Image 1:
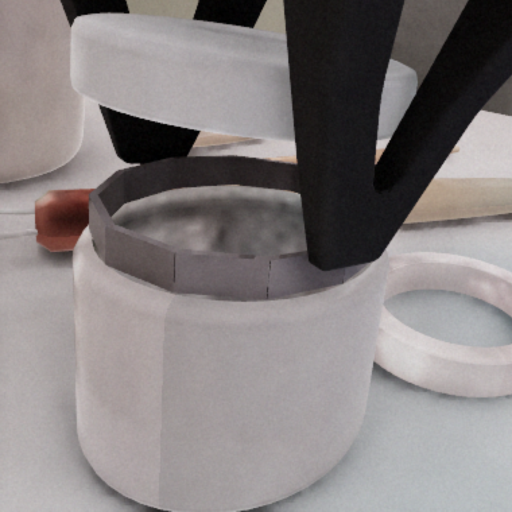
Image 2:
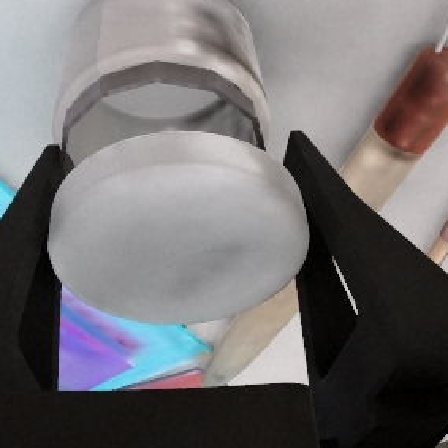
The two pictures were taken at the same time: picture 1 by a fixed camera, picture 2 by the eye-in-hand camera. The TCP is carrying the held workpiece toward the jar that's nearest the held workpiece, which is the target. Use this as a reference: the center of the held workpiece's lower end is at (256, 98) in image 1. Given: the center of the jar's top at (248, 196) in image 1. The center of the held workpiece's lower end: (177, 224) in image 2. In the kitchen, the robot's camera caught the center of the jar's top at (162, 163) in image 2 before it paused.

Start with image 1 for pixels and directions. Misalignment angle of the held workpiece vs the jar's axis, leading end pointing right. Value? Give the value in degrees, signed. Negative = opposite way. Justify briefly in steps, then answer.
Leading end at (256, 98)
10 mm back along its center line: (261, 46)
If it were straight, that would be at (260, 46)
The difference has a component of 0.8 px right
At about 5.57 px/mm, that's 0.8 / 5.57 = 0.1 mm
Its rear end leans asin(0.1 / 10) = 1° that way, so its leading end points left
=> -1
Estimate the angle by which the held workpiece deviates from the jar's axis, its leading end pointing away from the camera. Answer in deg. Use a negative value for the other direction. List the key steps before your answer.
If it were straight, the held workpiece would be seen about 78° from end-on
It's seen about 79° from end-on
Its rear end leans 79 - 78 = 1° away from the camera, so its leading end points towards the camera
=> -1
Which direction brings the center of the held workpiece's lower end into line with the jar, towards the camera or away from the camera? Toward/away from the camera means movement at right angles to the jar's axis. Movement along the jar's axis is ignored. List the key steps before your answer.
Image 1: leading end at (256, 98), jar at (248, 196)
Image 2: leading end at (177, 224), jar at (162, 163)
Let g be the gap along the axis, d the offset away from image 1's camera, and s the offset to the right in image 1
s ≈ -0.1 mm
In image 1 it looks 19.2 mm out along the axis: 0.93 g + 0.36 d = 19.2
In image 2 it looks 3.1 mm across the axis (right is positive): 0.8 d - 0.6 s = 3.1
Solving: g = 19.2 mm, d = 3.8 mm
=> towards
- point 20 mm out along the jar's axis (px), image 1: (256, 97)
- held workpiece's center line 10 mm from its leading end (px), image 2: (179, 258)
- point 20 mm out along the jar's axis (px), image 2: (164, 222)
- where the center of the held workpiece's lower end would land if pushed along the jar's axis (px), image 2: (174, 169)
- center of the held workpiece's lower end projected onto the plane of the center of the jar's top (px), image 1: (248, 190)
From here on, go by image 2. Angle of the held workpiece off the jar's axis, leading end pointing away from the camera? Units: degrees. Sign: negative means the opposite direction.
-1
